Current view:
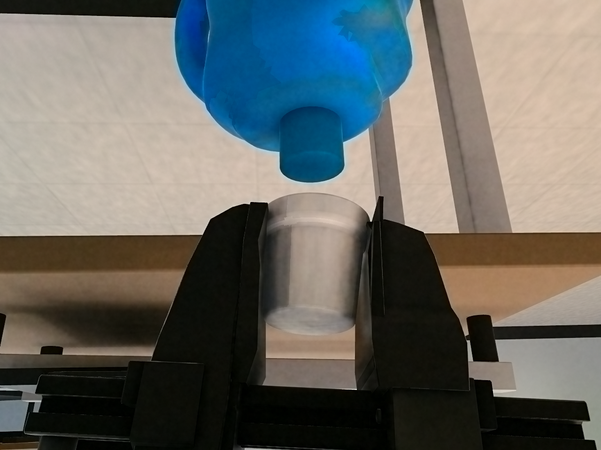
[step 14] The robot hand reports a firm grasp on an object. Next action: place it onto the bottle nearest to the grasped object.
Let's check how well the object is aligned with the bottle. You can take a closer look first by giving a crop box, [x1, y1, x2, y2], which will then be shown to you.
[210, 90, 470, 350]
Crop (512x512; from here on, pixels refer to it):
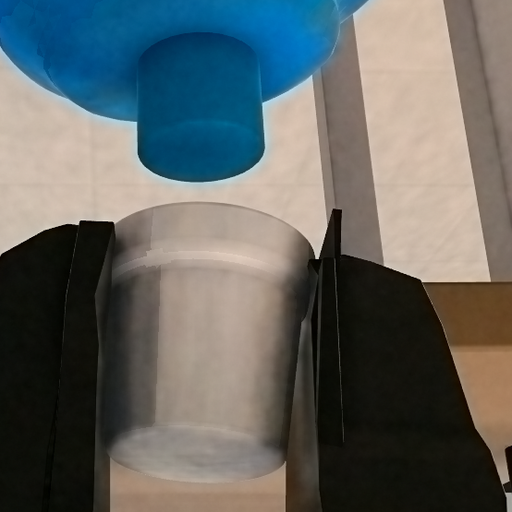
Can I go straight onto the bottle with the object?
No. Tilt the object's back end 5° right and 6° farther from the camera, pivoting on its leading end. Then push it straight on.
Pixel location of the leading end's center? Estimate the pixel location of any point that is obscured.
(206, 256)
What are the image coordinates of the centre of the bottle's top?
(201, 155)
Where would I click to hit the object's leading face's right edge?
(315, 260)
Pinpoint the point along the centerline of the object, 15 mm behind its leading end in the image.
(199, 378)
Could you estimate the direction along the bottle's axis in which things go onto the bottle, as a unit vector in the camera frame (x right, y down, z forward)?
[-0.03, -0.92, 0.38]
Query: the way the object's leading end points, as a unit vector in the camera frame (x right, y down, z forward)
[0.07, -0.88, 0.47]
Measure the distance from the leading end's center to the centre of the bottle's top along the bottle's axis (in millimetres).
13
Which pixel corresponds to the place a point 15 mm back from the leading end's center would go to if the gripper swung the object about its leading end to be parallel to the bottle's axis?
(212, 382)
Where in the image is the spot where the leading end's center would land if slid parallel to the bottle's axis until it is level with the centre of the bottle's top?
(201, 155)
